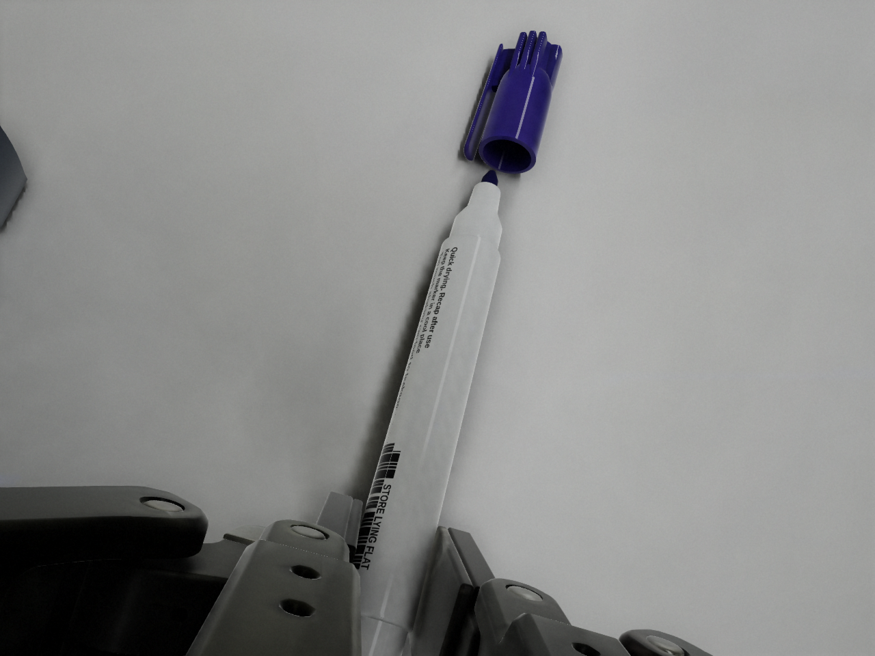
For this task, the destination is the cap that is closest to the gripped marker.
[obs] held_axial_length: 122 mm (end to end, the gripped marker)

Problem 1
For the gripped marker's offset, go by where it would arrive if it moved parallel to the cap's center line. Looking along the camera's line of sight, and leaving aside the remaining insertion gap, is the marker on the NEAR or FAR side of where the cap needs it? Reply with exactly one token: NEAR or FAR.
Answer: FAR

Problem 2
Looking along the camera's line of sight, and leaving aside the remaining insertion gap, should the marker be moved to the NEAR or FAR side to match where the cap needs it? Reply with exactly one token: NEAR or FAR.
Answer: NEAR

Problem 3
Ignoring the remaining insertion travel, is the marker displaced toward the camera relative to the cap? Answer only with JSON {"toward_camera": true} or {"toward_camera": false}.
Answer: {"toward_camera": false}

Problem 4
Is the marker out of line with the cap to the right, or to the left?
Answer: left

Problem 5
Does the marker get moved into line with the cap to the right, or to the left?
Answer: right

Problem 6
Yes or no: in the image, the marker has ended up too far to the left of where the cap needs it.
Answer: Yes

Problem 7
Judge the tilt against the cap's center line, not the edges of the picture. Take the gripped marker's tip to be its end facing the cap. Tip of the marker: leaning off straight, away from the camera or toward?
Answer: Away

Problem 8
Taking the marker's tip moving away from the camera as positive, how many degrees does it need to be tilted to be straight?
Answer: -9°

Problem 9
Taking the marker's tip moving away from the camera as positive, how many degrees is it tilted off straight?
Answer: 9°
